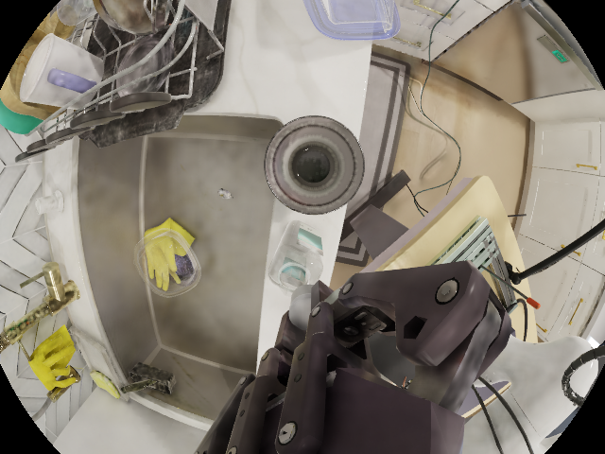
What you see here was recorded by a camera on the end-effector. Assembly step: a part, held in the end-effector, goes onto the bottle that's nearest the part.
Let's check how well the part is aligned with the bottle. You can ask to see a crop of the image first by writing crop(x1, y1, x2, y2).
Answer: crop(240, 240, 340, 340)
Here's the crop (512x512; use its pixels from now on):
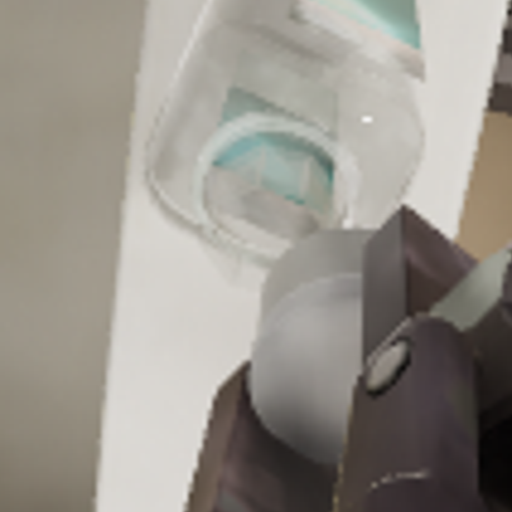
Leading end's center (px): [351, 307]
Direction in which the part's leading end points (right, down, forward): [0.02, -0.18, 0.98]
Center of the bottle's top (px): [267, 239]

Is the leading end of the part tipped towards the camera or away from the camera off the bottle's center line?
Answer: Away

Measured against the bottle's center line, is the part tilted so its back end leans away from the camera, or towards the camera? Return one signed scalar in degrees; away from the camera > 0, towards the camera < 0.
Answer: -4
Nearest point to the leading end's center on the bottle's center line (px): [262, 274]
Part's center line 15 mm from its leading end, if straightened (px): [348, 377]

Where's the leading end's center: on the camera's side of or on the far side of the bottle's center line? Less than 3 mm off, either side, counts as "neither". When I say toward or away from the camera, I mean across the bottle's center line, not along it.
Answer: Far side

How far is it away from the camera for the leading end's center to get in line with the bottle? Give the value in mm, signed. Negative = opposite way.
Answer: -3.7
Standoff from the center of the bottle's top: 8.8 mm
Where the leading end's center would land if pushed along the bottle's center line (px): [352, 271]
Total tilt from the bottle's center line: 5°
